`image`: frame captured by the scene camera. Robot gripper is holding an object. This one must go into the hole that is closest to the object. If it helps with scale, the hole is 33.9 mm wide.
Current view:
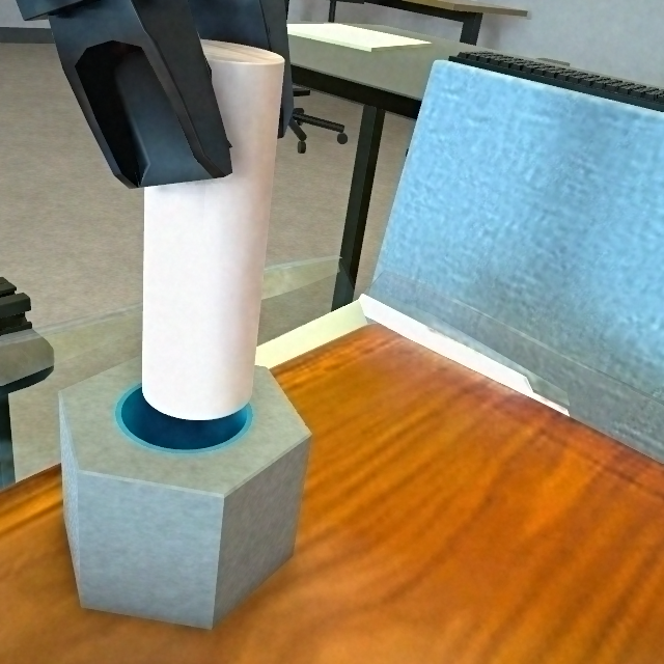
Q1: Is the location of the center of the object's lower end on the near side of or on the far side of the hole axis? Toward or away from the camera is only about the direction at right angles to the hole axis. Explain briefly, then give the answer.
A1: Lower end at (197, 389), hole at (185, 411)
Gap along the axis ≈ 5.8 mm
Pushed straight in, it lands at (196, 406)
Its miss has a component of 5.2 px to the far side
Scale that way ≈ 2.08 px/mm
Offset = 5.2 / 2.08 = 2.5 mm
=> Far side
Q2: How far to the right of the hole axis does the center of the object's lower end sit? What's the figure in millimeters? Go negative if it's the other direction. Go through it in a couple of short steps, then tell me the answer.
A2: Lower end at (197, 389), hole at (185, 411)
Gap along the axis ≈ 5.8 mm
Pushed straight in, it lands at (196, 406)
Its miss has a component of 11.1 px right
Scale that way ≈ 3.66 px/mm
Offset = 11.1 / 3.66 = 3.0 mm
=> 3.0
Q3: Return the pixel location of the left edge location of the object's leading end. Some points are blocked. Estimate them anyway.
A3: (142, 387)
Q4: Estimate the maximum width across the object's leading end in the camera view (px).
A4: 110 px
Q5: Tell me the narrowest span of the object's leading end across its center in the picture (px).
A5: 60 px
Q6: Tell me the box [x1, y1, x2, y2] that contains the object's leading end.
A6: [142, 361, 251, 421]
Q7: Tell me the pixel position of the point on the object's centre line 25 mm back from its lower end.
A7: (202, 308)
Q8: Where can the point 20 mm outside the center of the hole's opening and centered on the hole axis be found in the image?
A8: (188, 348)
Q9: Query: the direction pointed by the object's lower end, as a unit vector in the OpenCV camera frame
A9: [-0.13, 0.87, 0.47]
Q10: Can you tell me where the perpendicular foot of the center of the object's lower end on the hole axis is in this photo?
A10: (186, 393)
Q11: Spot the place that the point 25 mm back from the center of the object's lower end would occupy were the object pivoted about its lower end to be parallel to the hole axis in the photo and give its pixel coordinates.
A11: (203, 308)
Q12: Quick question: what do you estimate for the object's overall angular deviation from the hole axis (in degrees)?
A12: 0°
